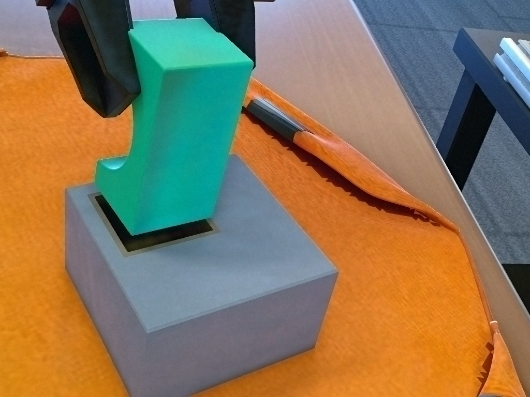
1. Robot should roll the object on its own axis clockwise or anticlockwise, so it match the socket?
clockwise
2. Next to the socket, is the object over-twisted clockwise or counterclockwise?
counterclockwise
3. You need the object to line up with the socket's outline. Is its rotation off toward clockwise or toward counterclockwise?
It's off toward counterclockwise.
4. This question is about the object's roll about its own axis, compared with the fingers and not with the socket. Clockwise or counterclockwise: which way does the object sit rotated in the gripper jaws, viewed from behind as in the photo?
Counterclockwise
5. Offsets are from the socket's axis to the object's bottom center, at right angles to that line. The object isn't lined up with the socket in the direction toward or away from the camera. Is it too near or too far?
Too far
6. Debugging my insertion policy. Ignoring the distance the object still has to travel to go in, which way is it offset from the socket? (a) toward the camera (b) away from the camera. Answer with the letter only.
b
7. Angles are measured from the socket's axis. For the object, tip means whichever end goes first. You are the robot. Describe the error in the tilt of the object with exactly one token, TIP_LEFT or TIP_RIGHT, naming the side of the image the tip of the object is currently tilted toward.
TIP_LEFT
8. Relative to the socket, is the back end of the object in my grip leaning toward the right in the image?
Yes
